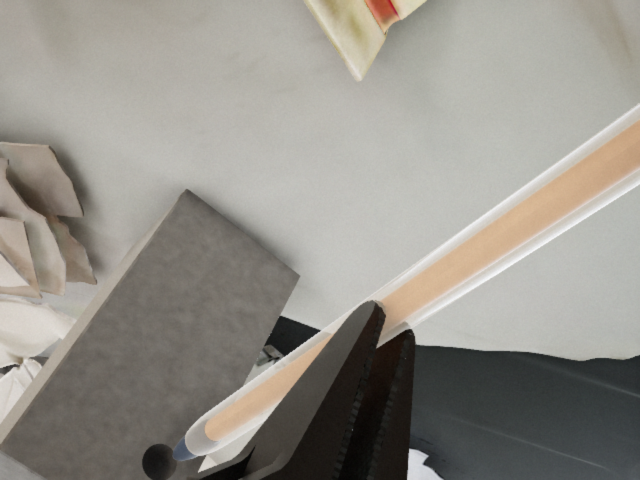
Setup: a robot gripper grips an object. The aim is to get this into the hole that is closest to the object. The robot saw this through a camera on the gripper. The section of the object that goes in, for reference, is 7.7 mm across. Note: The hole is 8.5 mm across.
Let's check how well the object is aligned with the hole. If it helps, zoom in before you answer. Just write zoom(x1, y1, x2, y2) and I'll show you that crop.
zoom(100, 320, 260, 480)
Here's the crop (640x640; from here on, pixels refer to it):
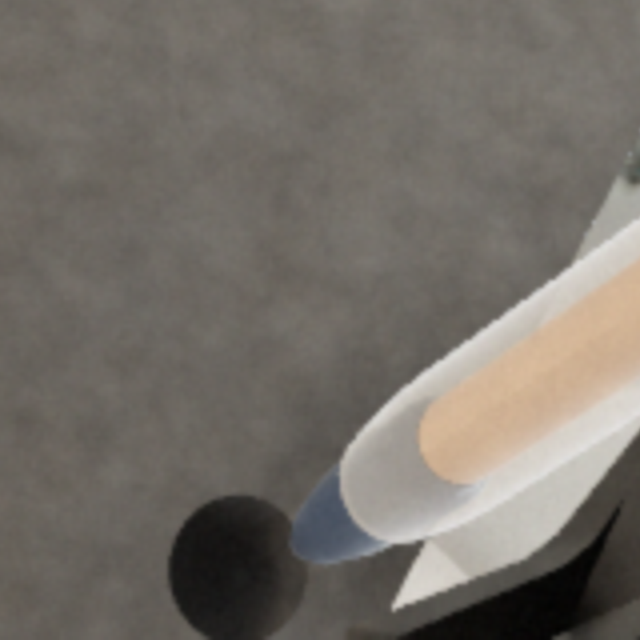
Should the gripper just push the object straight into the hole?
No. Tilt the object's tail end 6 degrees toward the bottom of the picture and 6 degrees nearer to the camera, pivoting on its leading end. Then slide it straight in.
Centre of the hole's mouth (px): (238, 569)
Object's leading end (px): (302, 545)
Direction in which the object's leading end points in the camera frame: [-0.57, 0.49, 0.66]
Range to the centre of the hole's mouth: 18.6 cm
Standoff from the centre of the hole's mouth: 10 mm
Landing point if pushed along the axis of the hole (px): (234, 572)
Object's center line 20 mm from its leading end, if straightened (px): (455, 483)
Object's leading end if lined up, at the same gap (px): (306, 541)
